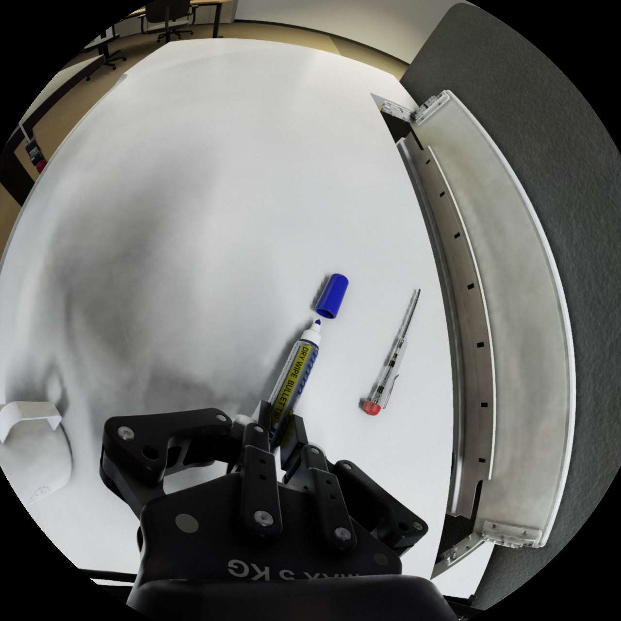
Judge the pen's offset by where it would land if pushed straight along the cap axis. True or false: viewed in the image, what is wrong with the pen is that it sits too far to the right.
False
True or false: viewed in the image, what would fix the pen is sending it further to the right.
True
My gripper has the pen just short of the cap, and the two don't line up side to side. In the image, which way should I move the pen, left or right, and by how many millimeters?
Right, 2 mm
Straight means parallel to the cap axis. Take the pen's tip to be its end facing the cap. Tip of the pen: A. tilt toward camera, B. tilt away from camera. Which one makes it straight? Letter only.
A
